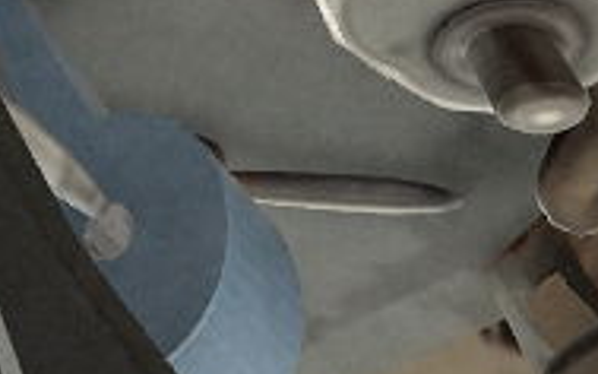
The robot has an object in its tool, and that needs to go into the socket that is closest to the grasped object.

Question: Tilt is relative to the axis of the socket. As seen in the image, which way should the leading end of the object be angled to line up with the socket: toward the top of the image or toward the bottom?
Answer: bottom
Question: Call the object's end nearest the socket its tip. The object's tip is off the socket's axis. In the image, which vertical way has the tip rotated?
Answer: Up
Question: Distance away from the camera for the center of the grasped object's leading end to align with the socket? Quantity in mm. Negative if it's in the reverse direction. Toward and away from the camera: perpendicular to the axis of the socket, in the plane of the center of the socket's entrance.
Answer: -0.1
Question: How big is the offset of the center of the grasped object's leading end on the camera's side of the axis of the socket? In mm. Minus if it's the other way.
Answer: -0.1
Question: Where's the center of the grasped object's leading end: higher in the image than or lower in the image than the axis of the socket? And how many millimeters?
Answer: higher, 1.6 mm
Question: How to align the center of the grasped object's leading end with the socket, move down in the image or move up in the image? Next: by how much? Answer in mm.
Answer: down, 1.6 mm
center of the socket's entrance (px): (108, 230)
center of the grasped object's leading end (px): (101, 208)
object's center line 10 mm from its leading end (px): (62, 174)
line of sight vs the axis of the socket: 41.0°
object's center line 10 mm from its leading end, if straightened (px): (64, 171)
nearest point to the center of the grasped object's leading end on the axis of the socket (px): (95, 217)
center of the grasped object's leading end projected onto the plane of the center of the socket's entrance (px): (114, 220)
